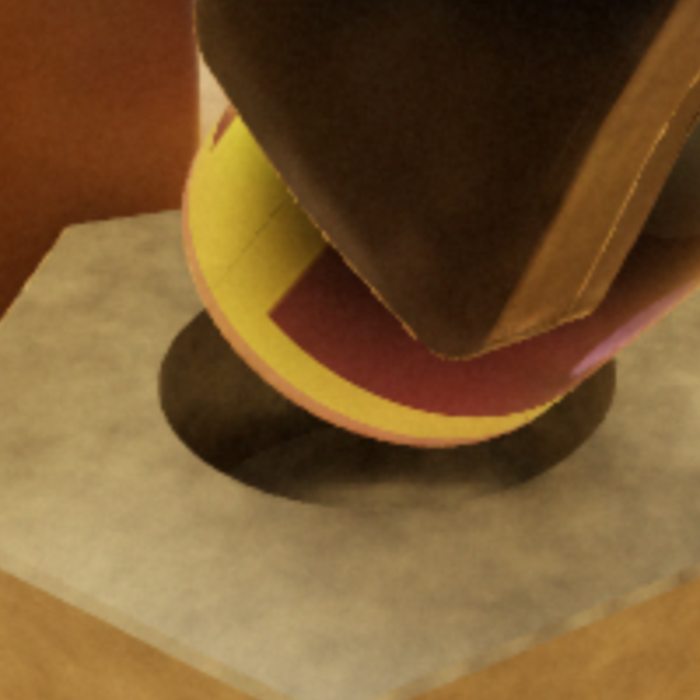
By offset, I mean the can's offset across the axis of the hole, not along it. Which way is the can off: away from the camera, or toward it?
toward

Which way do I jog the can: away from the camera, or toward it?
away

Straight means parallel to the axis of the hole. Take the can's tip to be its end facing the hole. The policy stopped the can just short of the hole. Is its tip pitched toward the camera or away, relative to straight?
Its tip is pitched away from the camera.

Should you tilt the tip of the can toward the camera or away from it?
toward

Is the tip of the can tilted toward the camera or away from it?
away

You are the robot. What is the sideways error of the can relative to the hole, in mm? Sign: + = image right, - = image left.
-1.0 mm

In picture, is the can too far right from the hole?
No

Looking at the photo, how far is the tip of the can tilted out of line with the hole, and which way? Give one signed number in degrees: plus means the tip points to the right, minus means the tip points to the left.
-25.6°

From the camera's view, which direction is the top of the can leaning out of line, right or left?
Right
